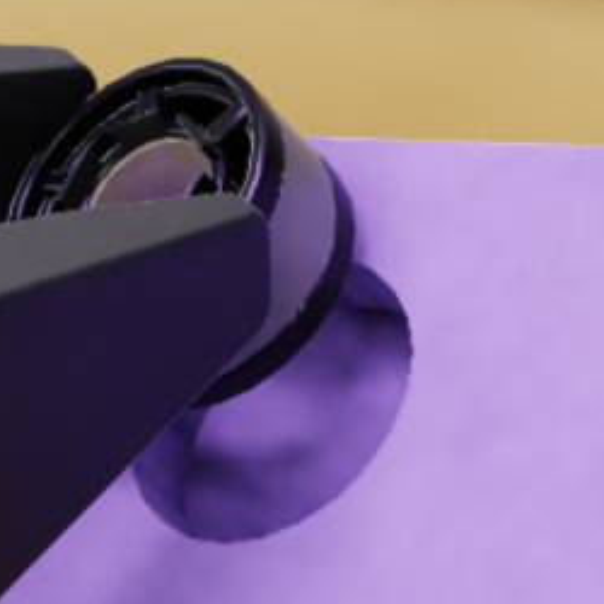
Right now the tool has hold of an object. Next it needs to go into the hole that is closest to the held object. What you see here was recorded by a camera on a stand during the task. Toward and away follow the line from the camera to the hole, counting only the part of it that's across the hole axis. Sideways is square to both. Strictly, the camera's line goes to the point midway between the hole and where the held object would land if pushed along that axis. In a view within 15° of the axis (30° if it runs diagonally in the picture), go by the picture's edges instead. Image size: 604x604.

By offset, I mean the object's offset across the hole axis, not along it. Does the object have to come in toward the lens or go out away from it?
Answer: in

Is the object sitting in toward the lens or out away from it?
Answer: out

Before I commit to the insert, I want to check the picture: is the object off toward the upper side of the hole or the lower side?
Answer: It's off toward the upper side in the picture.

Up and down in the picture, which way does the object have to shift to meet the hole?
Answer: Down
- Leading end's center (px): (224, 275)
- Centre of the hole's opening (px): (267, 395)
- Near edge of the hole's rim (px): (354, 480)
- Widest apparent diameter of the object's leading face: 305 px
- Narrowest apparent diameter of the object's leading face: 204 px
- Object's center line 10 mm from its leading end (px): (157, 214)
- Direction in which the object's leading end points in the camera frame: [0.52, 0.45, 0.72]
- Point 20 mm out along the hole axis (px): (133, 269)
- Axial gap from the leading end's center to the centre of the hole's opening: 1.8 mm
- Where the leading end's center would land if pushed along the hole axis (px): (236, 286)
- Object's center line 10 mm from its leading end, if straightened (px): (160, 212)
